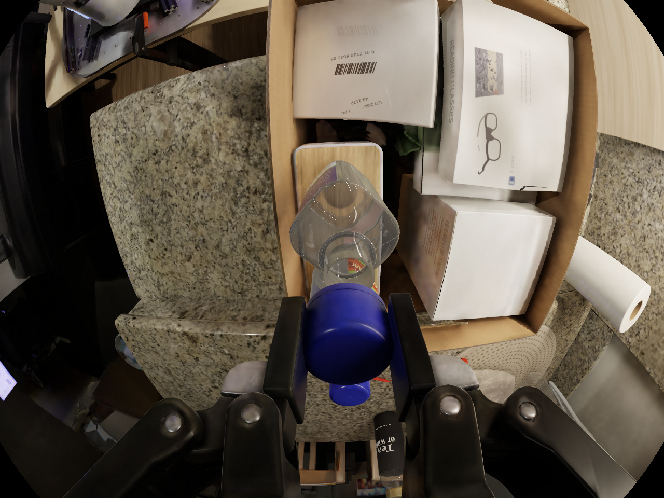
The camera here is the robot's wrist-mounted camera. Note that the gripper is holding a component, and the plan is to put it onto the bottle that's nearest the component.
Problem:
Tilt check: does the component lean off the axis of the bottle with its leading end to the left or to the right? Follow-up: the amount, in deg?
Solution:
Right, 1°

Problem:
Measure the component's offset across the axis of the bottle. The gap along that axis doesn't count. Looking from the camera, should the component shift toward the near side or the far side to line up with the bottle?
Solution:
Far side

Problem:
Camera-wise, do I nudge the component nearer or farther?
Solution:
farther

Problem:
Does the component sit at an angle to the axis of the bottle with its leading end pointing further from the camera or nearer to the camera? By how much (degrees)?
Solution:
Further, 2°

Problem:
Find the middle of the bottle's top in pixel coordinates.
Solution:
(349, 278)

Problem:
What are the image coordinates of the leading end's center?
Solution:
(345, 317)

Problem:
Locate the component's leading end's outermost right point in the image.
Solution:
(386, 313)

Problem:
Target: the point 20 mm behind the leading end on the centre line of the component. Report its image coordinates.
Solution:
(347, 356)

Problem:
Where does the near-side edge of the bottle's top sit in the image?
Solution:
(347, 254)

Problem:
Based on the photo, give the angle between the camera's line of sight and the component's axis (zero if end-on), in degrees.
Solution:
39°

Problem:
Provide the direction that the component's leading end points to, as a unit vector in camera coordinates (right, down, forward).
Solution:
[0.02, -0.41, 0.91]

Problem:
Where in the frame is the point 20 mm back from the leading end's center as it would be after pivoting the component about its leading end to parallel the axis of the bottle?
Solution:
(348, 357)

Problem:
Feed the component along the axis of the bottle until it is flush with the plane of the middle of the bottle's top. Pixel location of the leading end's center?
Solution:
(342, 271)
